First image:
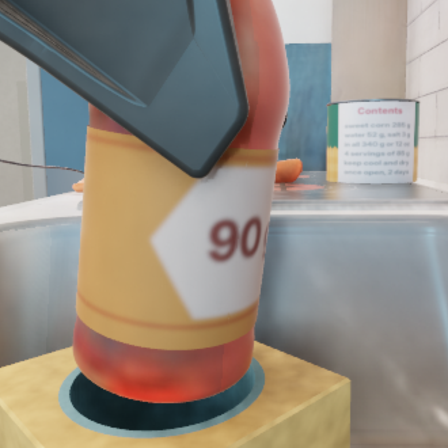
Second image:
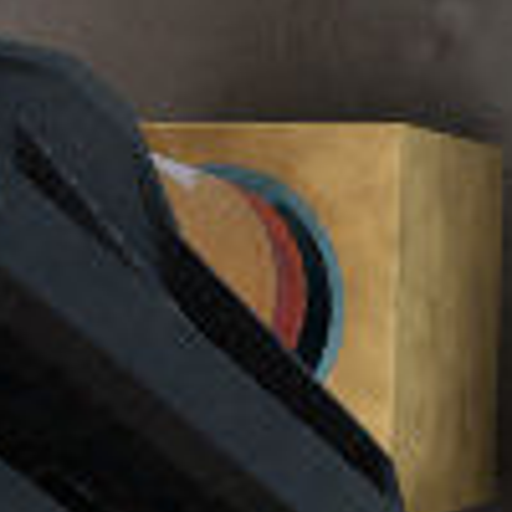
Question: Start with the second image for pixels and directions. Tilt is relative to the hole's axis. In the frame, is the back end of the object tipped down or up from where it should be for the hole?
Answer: up

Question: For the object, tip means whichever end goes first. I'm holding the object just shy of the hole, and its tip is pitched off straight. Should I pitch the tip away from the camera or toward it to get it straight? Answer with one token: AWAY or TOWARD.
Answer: AWAY
